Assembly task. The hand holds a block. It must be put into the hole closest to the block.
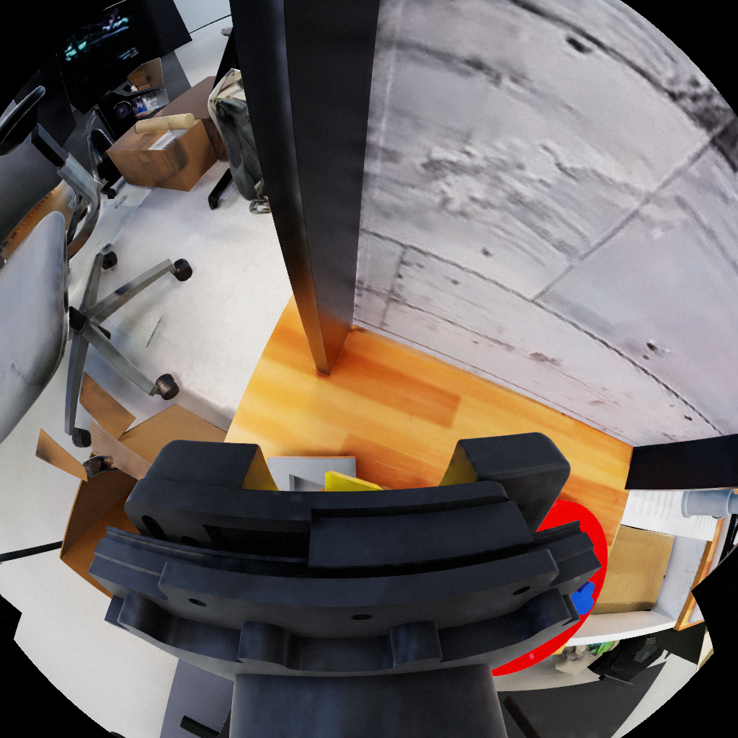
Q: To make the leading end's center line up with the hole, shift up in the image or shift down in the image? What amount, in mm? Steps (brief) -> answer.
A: Leading end at x=355, y=510, hole at x=312, y=511
Gap along the axis ≈ 28.6 mm
Pushed straight in, it lands at x=354, y=500
Its miss has a component of 11.2 px up in the image
Scale that way ≈ 1.41 px/mm
Offset = 11.2 / 1.41 = 7.9 mm
Answer: 7.9 mm down
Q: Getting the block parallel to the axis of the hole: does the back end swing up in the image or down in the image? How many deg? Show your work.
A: Leading end at x=355, y=510
10 mm back along its center line: x=355, y=512
If it were straight, that would be at x=355, y=514
The difference has a component of 1.3 px up in the image
At about 1.71 px/mm, that's 1.3 / 1.71 = 0.8 mm
Its back end leans asin(0.8 / 10) = 5° that way, so its leading end points down in the image
Answer: 5° down
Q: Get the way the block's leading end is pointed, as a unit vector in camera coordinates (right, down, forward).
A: [-0.05, 0.30, 0.95]
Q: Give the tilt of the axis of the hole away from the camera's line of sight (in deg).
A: 15
